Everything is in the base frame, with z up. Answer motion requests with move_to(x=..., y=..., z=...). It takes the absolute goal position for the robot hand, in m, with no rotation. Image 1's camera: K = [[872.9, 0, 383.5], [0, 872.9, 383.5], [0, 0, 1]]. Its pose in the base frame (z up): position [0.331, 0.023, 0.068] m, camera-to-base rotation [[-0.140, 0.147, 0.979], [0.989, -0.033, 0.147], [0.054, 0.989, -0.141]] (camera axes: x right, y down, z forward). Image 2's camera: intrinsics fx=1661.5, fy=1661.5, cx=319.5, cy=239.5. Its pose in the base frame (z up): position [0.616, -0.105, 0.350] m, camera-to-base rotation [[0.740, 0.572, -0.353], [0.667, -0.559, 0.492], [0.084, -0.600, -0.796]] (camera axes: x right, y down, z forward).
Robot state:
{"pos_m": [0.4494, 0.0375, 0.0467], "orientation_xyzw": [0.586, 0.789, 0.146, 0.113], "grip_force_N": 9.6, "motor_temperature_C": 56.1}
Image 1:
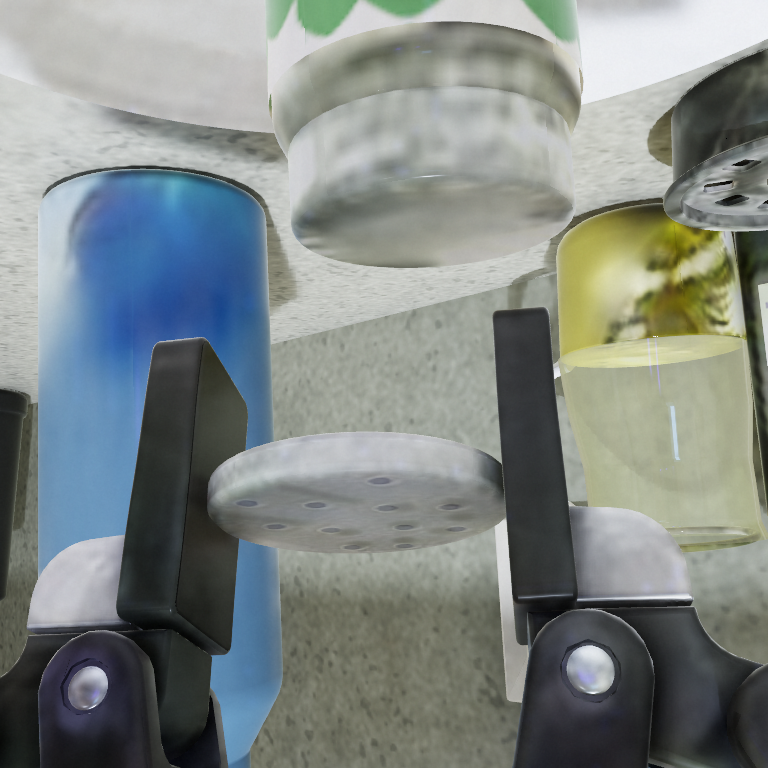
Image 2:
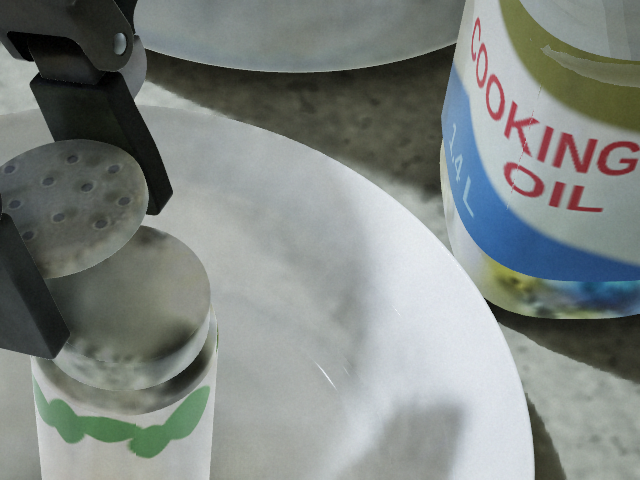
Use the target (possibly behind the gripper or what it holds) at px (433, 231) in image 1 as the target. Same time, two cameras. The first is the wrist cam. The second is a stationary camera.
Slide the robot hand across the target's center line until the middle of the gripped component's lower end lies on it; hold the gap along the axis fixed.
move_to(x=0.4545, y=0.0506, z=0.0467)
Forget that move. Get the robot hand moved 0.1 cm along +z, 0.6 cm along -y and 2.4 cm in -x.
move_to(x=0.4254, y=0.0315, z=0.0477)
